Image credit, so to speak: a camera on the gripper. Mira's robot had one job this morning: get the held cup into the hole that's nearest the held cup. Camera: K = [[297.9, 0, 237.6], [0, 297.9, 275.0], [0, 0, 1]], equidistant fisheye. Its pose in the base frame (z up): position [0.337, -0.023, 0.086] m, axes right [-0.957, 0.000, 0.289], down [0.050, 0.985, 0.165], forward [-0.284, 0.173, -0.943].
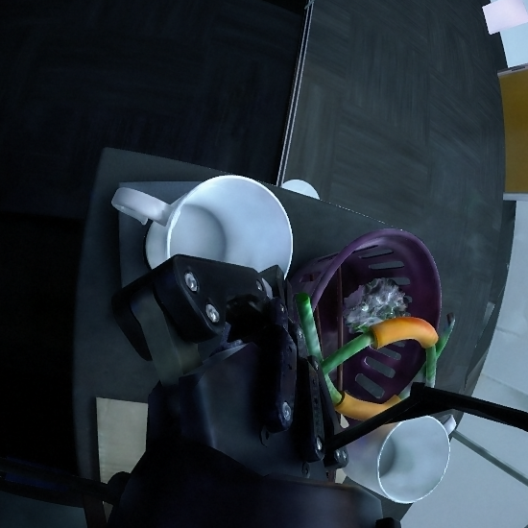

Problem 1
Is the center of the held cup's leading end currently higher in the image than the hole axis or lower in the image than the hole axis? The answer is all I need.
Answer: higher
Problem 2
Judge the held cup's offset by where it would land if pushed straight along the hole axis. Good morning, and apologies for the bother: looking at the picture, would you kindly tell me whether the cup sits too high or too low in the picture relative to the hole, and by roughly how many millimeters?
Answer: Too high, by 3.4 mm
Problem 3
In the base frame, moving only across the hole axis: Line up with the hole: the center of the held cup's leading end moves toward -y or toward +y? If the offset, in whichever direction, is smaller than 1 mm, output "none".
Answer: +y
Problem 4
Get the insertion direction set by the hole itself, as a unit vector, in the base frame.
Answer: [0.00, 0.00, -1.00]
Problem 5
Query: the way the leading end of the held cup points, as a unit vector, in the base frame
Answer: [0.21, 0.05, -0.98]
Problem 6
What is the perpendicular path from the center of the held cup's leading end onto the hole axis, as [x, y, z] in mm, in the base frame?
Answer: [0.7, 3.4, 0.0]
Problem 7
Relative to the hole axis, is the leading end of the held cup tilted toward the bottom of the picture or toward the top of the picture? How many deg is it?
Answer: 3.1° down
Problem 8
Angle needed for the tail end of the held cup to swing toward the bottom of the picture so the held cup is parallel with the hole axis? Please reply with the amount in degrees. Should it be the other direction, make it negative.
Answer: 3.1
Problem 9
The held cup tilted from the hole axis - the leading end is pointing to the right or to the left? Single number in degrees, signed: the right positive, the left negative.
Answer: -11.9
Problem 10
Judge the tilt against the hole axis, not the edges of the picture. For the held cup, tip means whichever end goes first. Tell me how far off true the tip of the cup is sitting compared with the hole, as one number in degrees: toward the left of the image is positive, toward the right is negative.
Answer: 11.9°
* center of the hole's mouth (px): [183, 249]
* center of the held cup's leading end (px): [186, 245]
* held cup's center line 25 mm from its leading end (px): [197, 245]
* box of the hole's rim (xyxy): [142, 206, 224, 290]
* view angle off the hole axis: 7.9°
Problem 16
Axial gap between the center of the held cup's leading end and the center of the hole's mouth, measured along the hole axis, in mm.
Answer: Unclear when looking along the axis: about 0 to 20 mm. A side view would help.
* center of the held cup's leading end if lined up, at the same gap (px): [185, 250]
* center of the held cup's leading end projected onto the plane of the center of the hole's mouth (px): [184, 244]
